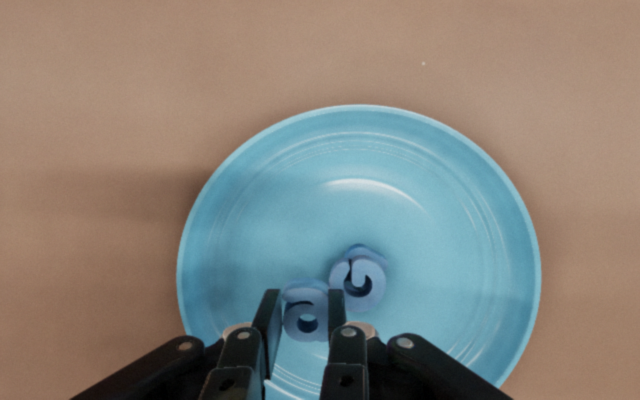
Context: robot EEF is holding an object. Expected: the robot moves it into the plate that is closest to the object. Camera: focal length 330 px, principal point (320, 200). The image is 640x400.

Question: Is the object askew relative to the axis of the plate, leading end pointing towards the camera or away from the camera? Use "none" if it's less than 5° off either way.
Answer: towards
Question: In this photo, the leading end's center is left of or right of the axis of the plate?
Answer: left
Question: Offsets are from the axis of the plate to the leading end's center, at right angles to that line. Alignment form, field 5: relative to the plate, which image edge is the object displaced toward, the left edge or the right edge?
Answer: Left edge
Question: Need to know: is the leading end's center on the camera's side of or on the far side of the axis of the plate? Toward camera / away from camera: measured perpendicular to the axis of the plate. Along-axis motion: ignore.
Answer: camera's side
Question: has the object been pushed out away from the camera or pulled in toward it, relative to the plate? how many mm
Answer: pulled in toward the camera, 1 mm
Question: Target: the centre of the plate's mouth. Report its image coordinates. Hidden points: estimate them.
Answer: (354, 290)
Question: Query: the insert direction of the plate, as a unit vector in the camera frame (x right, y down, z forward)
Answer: [0.02, -0.15, 0.99]
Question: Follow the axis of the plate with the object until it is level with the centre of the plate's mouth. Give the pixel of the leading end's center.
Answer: (310, 289)
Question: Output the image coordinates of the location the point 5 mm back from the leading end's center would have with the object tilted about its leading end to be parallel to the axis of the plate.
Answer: (307, 309)
